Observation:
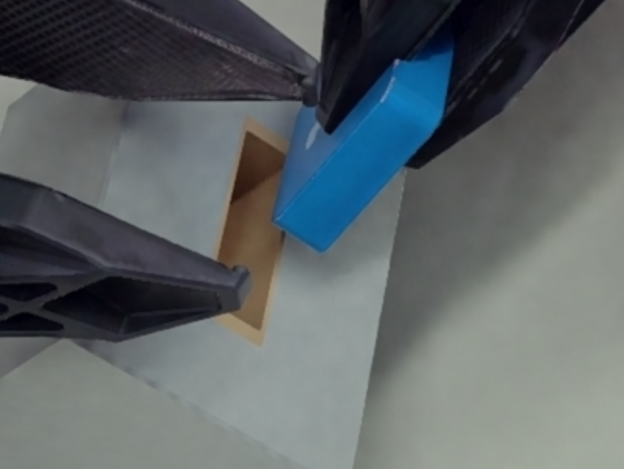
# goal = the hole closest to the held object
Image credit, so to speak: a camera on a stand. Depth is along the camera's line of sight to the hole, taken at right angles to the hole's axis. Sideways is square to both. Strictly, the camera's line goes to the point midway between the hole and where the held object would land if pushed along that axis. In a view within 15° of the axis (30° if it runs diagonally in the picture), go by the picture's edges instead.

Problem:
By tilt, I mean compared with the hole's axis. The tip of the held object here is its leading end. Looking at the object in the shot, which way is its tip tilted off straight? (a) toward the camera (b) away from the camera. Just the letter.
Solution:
a
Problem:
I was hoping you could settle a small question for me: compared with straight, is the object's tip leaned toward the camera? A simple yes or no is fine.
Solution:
Yes
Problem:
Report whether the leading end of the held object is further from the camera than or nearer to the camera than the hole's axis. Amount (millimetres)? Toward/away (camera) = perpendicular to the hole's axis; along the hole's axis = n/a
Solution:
Further, 11.5 mm
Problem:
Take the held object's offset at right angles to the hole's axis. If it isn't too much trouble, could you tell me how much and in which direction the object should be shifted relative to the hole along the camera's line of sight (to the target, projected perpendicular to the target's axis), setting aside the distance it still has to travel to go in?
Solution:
11.5 mm toward the camera
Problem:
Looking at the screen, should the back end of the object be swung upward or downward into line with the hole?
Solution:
downward
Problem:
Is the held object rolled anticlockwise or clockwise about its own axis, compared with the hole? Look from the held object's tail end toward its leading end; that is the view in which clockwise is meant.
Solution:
Clockwise
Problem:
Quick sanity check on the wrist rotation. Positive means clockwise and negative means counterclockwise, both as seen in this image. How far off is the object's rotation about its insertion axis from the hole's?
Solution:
9°
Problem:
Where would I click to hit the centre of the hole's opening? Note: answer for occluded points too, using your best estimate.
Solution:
(253, 228)
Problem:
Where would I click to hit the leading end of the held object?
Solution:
(307, 183)
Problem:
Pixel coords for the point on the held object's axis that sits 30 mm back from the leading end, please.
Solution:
(419, 55)
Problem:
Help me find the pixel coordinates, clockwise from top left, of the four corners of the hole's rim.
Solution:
(246, 129), (296, 161), (260, 331), (207, 300)
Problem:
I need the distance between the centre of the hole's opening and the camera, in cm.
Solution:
42.2 cm
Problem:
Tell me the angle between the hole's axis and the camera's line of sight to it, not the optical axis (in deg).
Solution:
46 degrees
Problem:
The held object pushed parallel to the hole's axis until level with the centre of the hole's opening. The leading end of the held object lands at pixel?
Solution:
(291, 193)
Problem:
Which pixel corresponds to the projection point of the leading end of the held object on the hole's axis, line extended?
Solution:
(269, 218)
